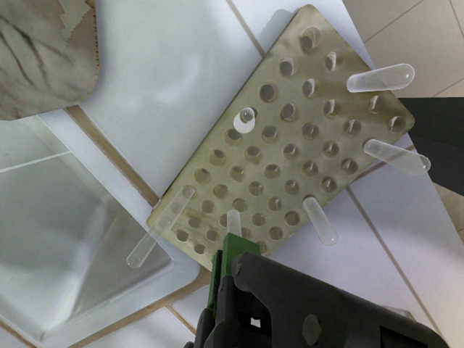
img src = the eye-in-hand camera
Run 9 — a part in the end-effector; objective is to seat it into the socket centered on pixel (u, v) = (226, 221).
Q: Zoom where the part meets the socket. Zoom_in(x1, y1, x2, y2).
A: zoom_in(180, 160, 280, 260)
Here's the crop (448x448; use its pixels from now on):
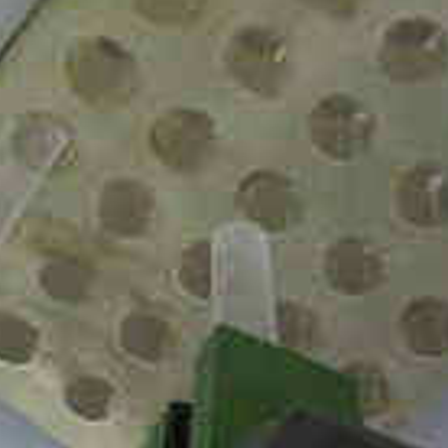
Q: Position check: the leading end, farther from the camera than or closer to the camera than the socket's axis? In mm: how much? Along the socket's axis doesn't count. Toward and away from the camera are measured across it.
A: Closer, 9.3 mm
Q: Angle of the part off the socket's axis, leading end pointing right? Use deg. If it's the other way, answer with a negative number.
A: -7
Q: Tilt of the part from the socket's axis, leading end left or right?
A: Left
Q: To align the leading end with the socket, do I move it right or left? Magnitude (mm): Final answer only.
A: Left, 5.0 mm
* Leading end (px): (239, 243)
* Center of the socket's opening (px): (207, 274)
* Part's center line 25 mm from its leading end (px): (243, 319)
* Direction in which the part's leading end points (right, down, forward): [-0.03, -0.35, 0.94]
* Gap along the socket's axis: 1.3 mm
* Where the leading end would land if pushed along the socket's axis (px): (239, 240)
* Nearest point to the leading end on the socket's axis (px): (206, 277)
